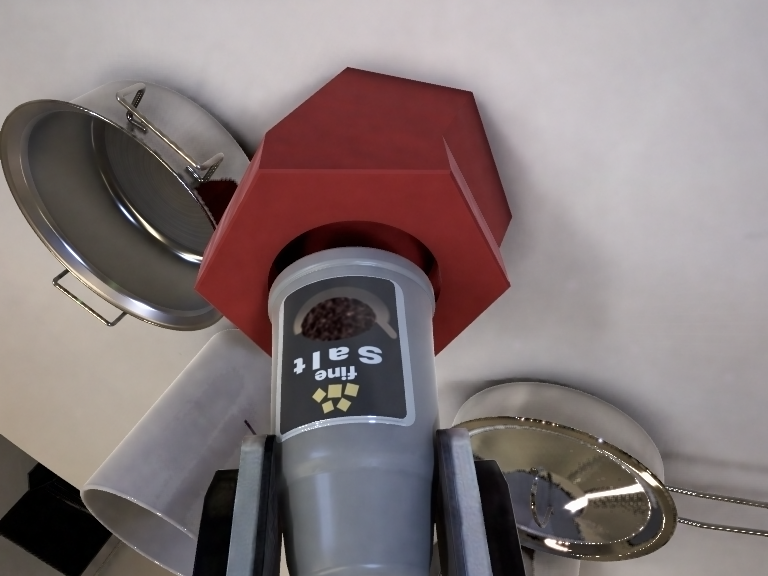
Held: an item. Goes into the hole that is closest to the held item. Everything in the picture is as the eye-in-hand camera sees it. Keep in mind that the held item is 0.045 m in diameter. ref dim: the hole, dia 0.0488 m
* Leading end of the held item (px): [352, 299]
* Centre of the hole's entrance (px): [355, 289]
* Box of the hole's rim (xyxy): [268, 220, 441, 344]
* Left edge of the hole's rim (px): [268, 291]
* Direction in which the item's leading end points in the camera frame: [-0.06, -0.79, 0.62]
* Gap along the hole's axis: 4.3 mm
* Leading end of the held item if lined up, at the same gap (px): [355, 300]
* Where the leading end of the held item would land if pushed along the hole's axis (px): [351, 288]

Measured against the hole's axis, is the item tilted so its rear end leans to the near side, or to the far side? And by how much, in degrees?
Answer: Far side, 7°

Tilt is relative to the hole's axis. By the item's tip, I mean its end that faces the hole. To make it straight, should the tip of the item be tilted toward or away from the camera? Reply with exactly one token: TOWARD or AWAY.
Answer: AWAY

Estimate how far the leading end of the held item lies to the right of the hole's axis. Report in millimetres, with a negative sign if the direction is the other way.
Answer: -1.0

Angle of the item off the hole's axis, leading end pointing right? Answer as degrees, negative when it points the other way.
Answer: -1
